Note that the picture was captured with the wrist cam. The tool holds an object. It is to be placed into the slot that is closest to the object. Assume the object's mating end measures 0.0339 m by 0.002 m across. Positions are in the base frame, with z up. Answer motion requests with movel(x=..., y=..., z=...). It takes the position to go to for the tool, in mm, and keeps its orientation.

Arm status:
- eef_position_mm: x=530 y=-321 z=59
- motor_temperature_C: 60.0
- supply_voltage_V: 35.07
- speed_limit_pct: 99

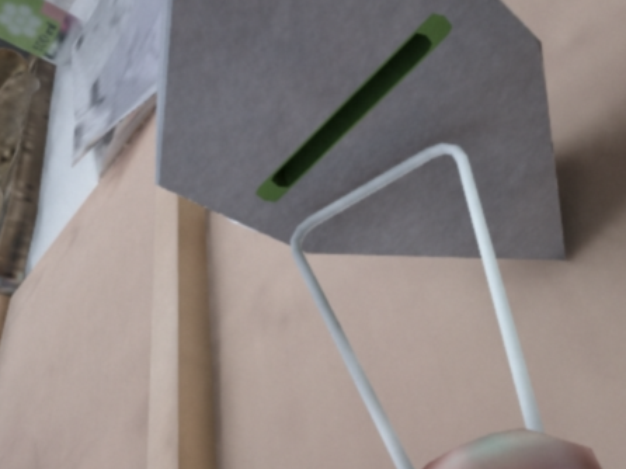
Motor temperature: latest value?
60.0 C
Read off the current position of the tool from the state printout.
x=530 y=-321 z=59
